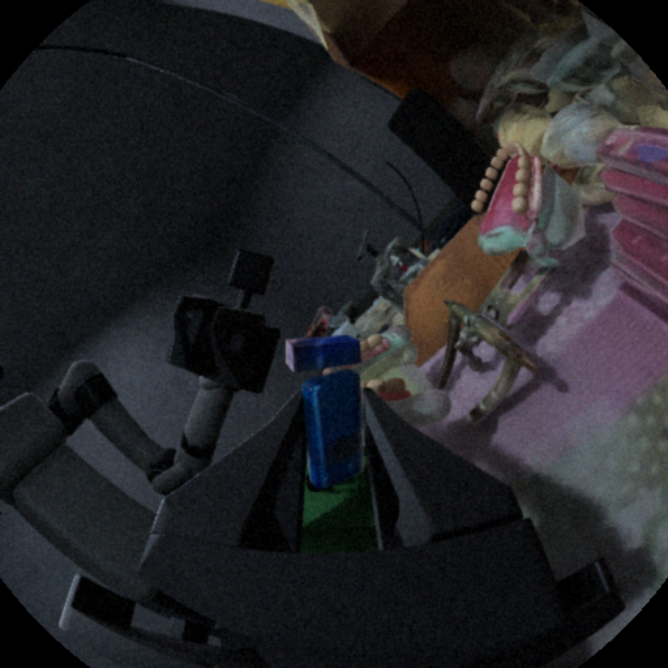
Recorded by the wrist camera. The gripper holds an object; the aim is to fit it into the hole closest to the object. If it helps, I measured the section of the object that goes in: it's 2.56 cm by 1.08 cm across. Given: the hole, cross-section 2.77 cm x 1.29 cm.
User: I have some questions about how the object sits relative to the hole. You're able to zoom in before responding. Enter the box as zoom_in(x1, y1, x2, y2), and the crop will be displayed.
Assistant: zoom_in(270, 300, 510, 540)
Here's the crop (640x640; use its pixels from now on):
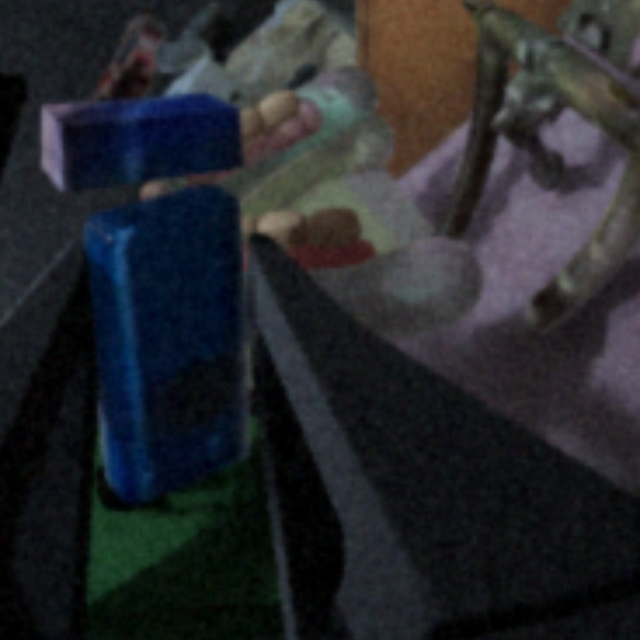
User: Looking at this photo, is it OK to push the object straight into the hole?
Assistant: Not yet. Twist the object 24° clockwise, as seen from its rear end. Then guide it straight in.
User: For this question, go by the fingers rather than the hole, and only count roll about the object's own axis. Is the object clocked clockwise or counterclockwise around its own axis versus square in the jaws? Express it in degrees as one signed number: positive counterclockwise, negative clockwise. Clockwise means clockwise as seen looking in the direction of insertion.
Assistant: +31
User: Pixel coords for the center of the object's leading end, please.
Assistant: [177, 473]
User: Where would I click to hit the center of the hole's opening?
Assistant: [175, 481]
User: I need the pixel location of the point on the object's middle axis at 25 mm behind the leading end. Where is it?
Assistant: [182, 358]
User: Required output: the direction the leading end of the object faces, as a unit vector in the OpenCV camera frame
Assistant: [-0.03, 0.97, 0.25]
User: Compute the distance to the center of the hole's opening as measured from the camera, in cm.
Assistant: 13.9 cm
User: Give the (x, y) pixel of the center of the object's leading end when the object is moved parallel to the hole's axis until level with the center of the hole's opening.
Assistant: [176, 481]
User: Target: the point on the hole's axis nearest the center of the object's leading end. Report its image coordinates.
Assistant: [176, 472]
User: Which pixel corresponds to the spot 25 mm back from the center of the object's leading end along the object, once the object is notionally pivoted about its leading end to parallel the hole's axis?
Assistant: [183, 361]
